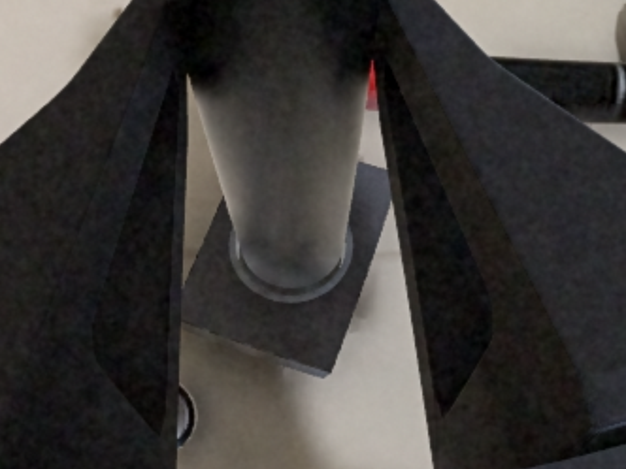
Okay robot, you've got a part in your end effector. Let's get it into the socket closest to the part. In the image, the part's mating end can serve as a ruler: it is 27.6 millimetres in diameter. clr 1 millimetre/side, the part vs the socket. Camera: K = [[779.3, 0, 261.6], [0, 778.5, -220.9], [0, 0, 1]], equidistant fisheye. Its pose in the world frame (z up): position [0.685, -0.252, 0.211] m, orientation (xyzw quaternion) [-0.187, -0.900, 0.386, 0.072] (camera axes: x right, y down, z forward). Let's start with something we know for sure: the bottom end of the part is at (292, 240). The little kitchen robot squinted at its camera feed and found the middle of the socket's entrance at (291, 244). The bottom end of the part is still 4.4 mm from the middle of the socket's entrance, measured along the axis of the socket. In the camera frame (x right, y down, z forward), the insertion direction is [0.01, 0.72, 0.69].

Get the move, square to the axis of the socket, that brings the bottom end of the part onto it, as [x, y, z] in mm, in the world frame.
[0.3, 0.2, 0.0]
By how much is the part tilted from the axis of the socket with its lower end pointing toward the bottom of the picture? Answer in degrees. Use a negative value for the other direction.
3
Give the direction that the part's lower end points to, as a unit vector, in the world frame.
[-0.02, 0.06, -1.00]
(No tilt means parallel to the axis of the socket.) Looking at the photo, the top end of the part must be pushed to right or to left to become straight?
right
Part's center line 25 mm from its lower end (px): (290, 214)
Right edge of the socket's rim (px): (345, 243)
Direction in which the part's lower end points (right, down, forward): [0.05, 0.75, 0.66]
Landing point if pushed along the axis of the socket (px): (291, 243)
